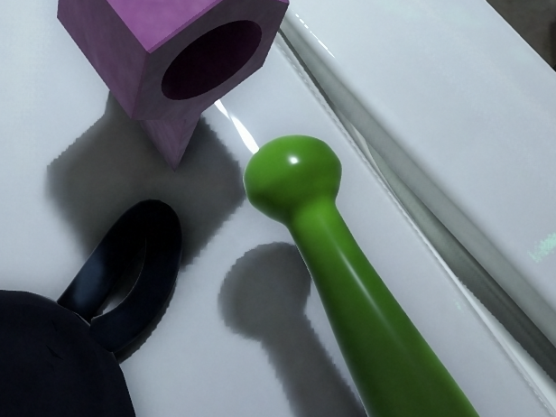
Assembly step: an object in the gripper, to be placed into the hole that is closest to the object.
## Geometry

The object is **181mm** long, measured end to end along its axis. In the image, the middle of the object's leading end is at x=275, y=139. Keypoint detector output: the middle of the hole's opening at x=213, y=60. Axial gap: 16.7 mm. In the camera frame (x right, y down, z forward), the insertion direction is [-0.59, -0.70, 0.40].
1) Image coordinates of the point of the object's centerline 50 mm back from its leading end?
x=391, y=388
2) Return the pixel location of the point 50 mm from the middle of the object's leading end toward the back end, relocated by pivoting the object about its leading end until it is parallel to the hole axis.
x=451, y=349
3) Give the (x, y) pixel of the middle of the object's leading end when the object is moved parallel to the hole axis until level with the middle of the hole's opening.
x=228, y=82
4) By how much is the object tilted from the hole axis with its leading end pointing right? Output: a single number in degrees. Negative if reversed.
14
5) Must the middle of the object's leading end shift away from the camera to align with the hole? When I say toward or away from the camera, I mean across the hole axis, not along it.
no
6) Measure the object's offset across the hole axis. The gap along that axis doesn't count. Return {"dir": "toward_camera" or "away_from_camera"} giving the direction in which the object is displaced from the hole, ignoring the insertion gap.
{"dir": "away_from_camera"}
